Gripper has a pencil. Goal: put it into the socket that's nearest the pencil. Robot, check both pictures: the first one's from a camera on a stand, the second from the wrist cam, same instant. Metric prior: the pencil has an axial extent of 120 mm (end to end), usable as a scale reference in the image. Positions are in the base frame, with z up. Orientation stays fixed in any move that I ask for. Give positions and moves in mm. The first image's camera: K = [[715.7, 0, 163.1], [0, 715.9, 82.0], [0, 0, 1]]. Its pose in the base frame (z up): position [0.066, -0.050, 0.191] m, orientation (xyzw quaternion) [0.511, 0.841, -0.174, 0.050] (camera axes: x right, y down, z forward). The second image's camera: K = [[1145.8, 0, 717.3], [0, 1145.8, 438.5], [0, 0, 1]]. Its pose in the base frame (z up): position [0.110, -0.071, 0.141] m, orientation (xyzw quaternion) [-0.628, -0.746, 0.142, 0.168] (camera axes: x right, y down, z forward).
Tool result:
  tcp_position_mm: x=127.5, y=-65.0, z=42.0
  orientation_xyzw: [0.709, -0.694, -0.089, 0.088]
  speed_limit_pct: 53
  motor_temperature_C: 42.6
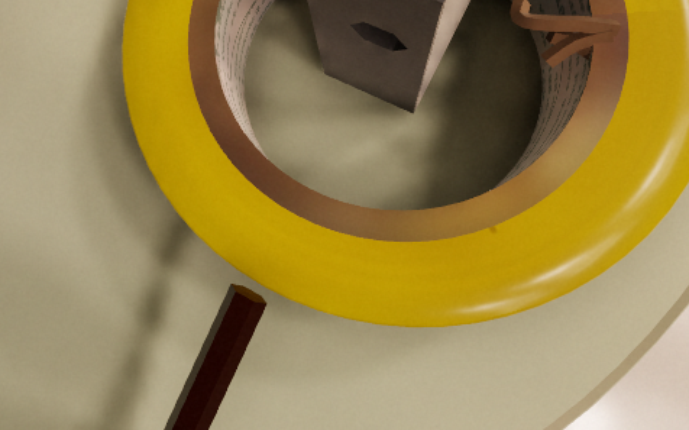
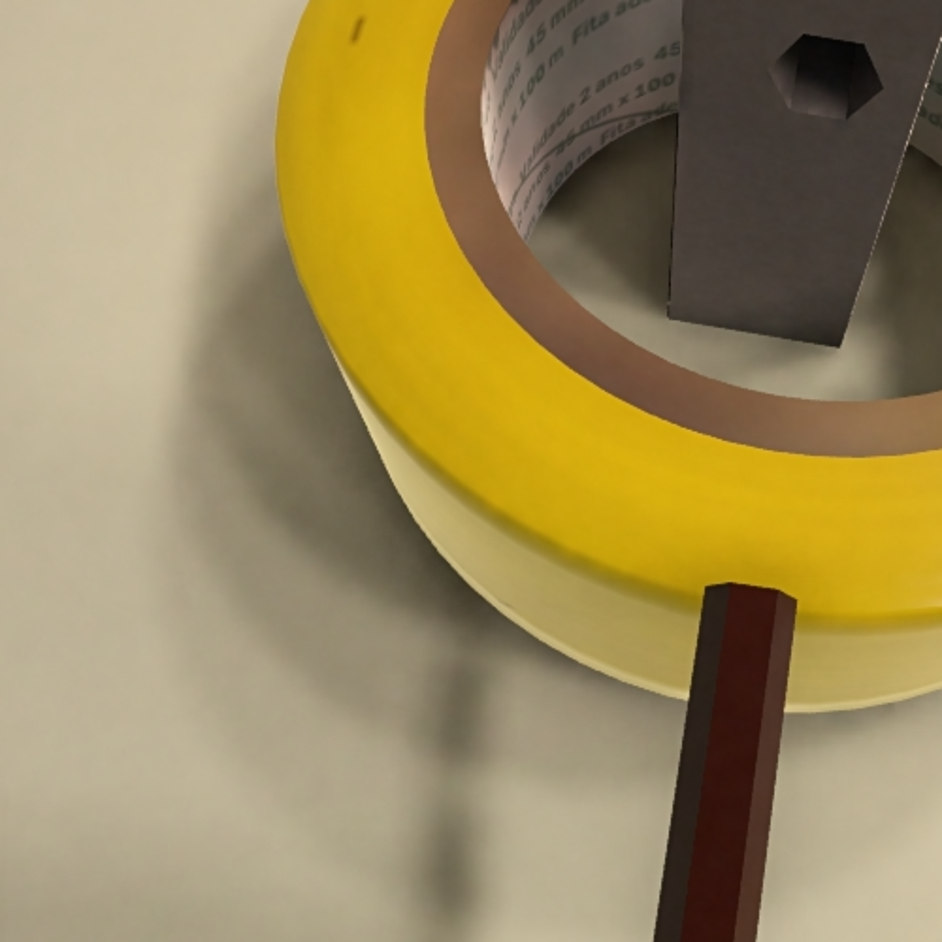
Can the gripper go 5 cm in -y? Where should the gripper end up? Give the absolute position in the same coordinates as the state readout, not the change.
x=127.5, y=-115.0, z=42.0
